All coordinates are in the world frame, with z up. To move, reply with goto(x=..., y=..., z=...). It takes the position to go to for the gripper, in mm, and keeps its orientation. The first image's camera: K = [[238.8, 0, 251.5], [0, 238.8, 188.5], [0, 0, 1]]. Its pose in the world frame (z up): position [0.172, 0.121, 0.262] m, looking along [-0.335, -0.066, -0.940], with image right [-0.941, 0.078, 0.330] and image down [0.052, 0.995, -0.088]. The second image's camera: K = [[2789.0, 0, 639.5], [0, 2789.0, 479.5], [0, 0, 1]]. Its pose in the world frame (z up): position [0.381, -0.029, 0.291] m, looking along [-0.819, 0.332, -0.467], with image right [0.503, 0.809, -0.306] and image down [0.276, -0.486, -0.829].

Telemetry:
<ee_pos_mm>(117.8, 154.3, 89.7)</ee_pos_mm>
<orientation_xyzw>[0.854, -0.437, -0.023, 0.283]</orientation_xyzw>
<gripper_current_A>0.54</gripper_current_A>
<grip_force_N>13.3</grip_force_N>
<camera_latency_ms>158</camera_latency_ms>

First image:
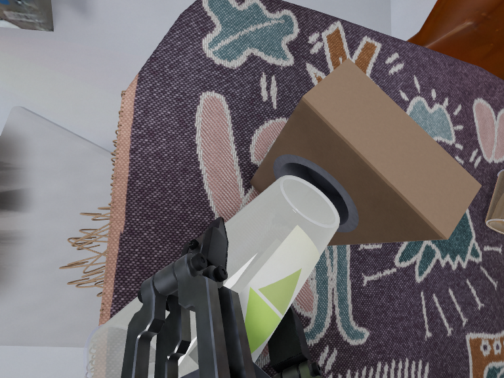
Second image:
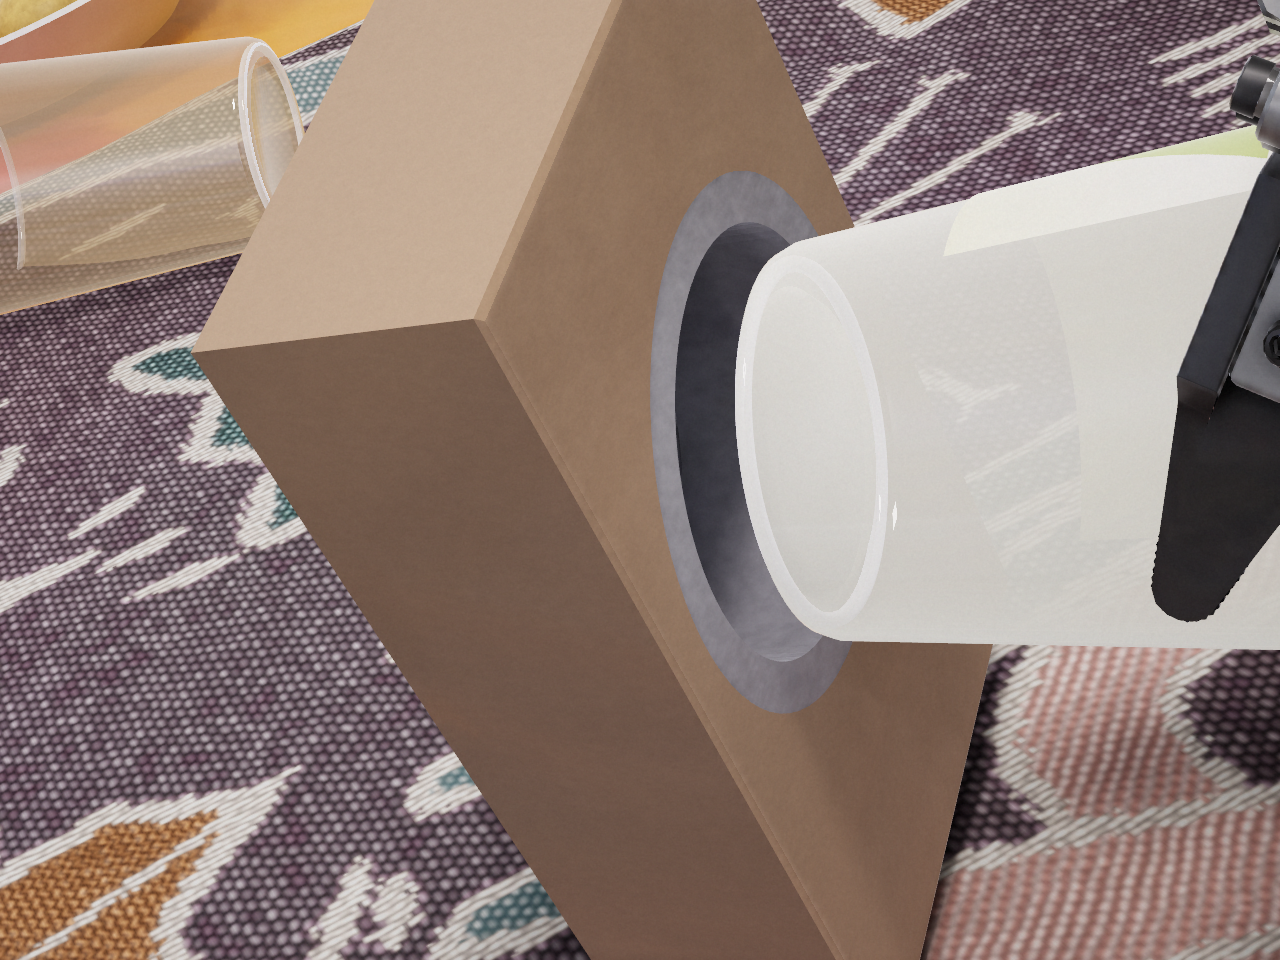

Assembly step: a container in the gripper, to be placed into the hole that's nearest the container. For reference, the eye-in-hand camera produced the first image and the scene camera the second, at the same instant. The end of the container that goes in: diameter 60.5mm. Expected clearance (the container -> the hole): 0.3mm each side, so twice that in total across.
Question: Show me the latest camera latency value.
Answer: 158 ms
